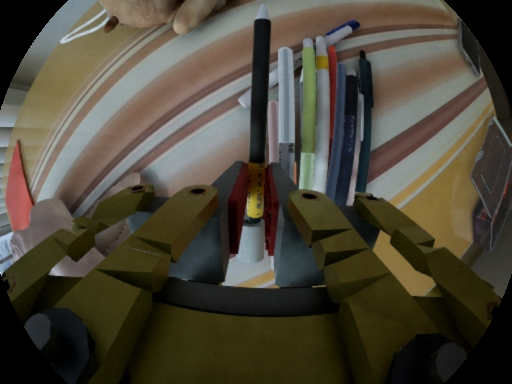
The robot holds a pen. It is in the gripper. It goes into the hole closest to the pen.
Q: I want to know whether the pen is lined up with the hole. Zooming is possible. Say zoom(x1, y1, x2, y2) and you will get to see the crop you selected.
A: zoom(220, 160, 320, 260)
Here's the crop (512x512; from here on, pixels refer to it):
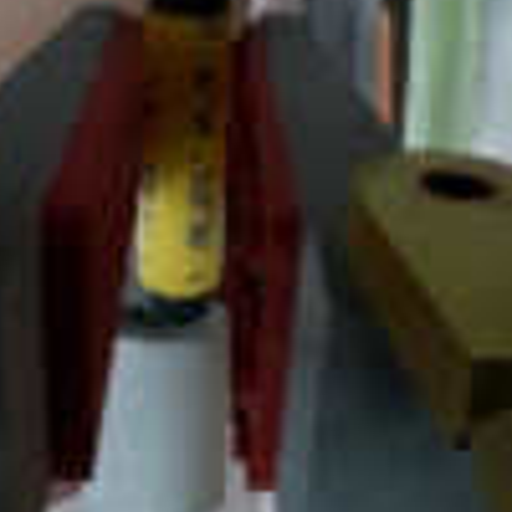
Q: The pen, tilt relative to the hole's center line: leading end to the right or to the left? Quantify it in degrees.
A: 0°
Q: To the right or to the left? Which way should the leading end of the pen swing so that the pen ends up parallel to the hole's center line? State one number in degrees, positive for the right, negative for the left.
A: 0
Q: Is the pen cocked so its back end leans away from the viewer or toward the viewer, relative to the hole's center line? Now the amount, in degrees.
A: toward, 16°
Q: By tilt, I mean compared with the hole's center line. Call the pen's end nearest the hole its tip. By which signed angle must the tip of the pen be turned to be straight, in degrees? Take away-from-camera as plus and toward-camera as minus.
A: -16°
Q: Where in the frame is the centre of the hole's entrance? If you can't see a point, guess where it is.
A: (159, 316)
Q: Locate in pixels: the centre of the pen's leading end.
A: (177, 311)
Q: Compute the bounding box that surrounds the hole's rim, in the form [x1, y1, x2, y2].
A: [118, 303, 201, 329]
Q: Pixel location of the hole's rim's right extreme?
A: (201, 317)
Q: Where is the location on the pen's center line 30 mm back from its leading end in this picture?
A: (185, 94)
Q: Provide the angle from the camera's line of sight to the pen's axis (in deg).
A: 56°
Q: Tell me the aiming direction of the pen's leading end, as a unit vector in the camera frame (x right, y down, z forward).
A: [-0.04, 0.90, 0.43]
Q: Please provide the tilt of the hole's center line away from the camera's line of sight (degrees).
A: 71°
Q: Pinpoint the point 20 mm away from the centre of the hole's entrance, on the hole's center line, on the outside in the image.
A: (165, 165)
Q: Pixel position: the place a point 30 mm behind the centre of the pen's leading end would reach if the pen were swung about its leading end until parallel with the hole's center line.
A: (186, 78)
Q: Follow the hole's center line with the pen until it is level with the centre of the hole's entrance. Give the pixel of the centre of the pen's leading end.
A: (177, 321)
